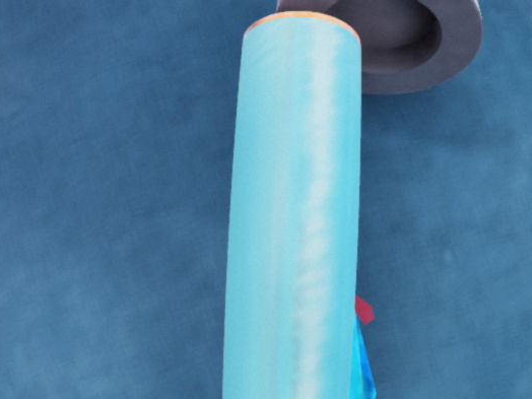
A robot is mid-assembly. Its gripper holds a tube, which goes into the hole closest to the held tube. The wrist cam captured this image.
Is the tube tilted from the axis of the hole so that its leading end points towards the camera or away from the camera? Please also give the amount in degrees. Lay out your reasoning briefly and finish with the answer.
If it were straight, the tube would be seen about 45° from end-on
It's seen about 57° from end-on
Its back end leans 57 - 45 = 12° away from the camera, so its leading end points towards the camera
Final answer: Towards, 12°

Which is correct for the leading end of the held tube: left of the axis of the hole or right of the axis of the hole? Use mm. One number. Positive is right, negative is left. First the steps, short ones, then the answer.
Leading end at [301, 42], hole at [379, 36]
Gap along the axis ≈ 6.8 mm
Pushed straight in, it lands at [302, 30]
Its miss has a component of 77.4 px left
Scale that way ≈ 2.76 px/mm
Offset = 77.4 / 2.76 = 28.0 mm
Final answer: -28.0

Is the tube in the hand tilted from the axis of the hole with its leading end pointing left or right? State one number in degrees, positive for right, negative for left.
+1
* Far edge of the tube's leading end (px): [306, 69]
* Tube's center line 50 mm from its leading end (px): [296, 165]
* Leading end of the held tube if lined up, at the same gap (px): [380, 48]
